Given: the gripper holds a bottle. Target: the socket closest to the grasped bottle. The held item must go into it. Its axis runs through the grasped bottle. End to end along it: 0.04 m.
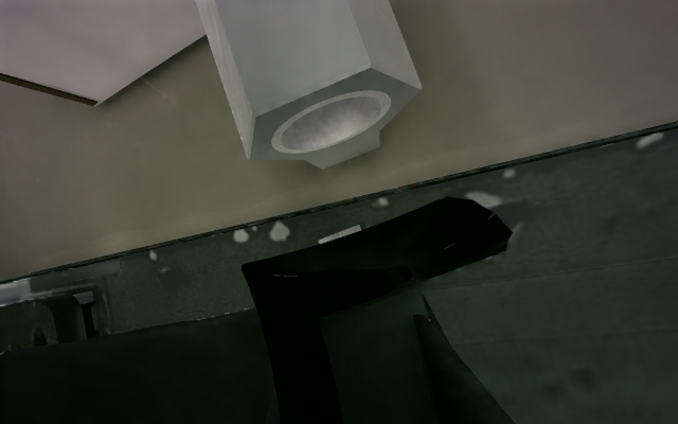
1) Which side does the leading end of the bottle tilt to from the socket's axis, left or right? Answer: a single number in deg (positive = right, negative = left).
-2

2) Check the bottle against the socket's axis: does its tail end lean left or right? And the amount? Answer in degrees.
2 deg right

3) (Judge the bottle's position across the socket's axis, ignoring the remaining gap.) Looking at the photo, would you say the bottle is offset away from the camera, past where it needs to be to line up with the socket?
Yes

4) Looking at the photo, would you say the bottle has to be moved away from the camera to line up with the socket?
No

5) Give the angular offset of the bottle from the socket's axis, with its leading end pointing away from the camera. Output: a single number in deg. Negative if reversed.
0
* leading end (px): (338, 232)
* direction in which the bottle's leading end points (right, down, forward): [-0.36, -0.93, 0.08]
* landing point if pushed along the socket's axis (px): (311, 153)
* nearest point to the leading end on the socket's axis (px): (365, 222)
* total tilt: 2 deg
